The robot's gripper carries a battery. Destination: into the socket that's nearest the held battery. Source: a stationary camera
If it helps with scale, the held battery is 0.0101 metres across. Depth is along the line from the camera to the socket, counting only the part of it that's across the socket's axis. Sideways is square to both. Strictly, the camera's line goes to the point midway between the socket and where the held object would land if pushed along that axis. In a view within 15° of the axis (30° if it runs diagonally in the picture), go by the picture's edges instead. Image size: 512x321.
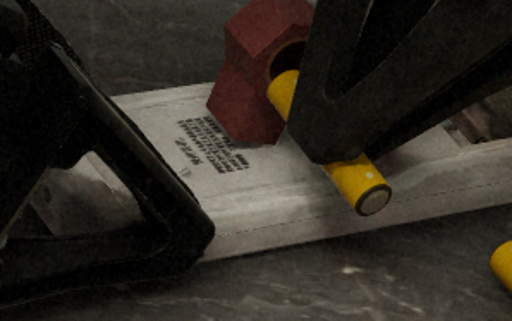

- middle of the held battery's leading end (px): (281, 81)
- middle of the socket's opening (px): (294, 64)
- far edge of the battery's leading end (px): (289, 90)
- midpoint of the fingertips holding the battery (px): (334, 140)
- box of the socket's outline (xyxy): [269, 41, 318, 87]
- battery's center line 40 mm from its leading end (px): (368, 193)
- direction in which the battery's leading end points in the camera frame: [-0.50, -0.67, 0.55]
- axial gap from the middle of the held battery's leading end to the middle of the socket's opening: 3 mm
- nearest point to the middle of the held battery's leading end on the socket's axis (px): (300, 71)
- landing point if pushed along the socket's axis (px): (275, 74)
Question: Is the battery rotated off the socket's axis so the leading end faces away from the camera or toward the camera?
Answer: toward
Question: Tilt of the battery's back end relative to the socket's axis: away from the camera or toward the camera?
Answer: away
